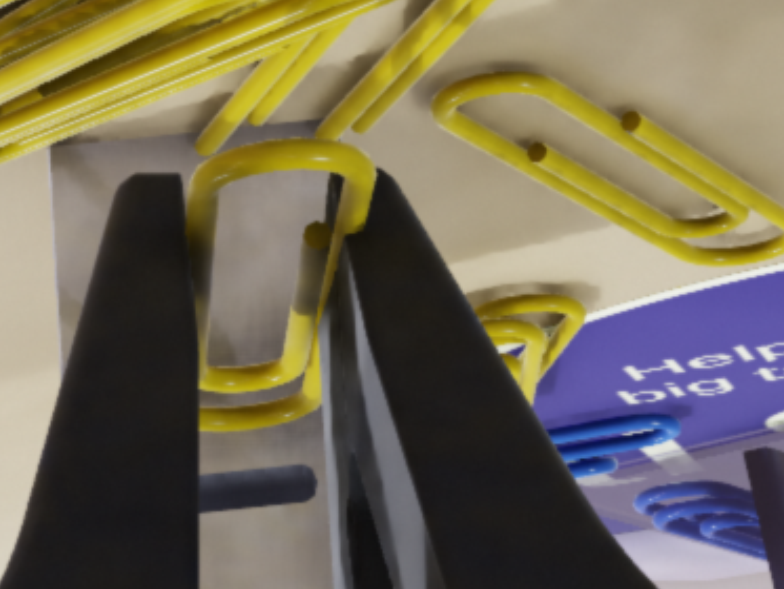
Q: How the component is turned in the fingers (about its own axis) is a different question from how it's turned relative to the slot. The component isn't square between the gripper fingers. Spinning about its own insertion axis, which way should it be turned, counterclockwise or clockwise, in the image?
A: clockwise
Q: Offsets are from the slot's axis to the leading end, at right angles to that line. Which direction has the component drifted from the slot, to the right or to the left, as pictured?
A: It has drifted to the right.
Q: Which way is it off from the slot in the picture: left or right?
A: Right
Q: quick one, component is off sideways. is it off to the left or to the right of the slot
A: to the right
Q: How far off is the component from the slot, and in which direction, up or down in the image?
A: 4.2 mm up
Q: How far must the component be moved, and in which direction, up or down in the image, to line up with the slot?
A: 4.2 mm down
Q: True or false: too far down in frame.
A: False
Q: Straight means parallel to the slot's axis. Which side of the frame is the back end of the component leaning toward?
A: Right
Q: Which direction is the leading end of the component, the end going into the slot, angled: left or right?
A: left
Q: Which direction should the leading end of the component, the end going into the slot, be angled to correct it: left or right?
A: right
